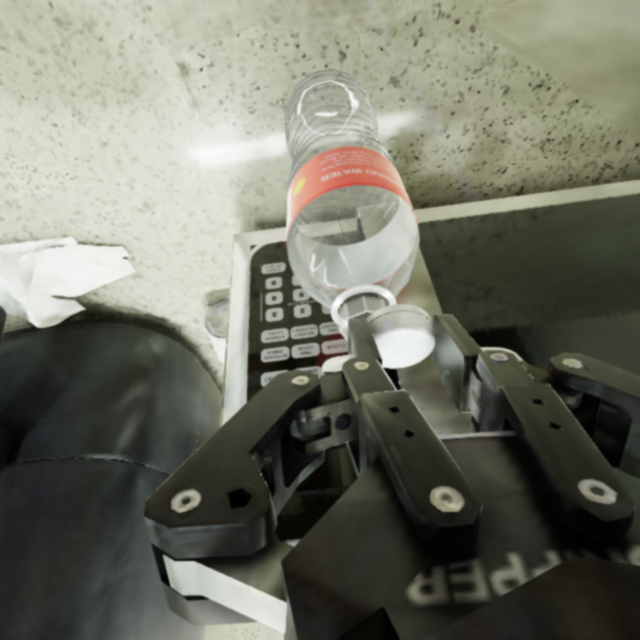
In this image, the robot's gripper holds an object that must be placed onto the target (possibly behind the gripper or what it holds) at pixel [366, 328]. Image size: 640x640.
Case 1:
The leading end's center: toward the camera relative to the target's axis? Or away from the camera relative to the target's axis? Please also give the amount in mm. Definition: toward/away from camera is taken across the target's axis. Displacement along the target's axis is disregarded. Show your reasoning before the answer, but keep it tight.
Leading end at (395,326), target at (366,328)
Gap along the axis ≈ 4.7 mm
Pushed straight on, it lands at (393,317)
Its miss has a component of 4.5 px toward the camera
Scale that way ≈ 1.47 px/mm
Offset = 4.5 / 1.47 = 3.1 mm
=> toward, 3.1 mm
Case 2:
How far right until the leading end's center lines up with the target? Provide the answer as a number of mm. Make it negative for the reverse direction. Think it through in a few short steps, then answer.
Leading end at (395,326), target at (366,328)
Gap along the axis ≈ 4.7 mm
Pushed straight on, it lands at (393,317)
Its miss has a component of 28.4 px right
Scale that way ≈ 2.43 px/mm
Offset = 28.4 / 2.43 = 11.7 mm
=> -11.7
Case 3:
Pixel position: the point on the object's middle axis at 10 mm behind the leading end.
(400,346)
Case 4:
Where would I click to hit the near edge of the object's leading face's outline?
(391,304)
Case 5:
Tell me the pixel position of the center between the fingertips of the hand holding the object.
(398,339)
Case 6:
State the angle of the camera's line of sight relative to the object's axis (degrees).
53°
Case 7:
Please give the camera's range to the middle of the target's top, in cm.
18.2 cm
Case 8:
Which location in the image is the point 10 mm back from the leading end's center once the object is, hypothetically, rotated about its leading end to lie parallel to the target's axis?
(400,346)
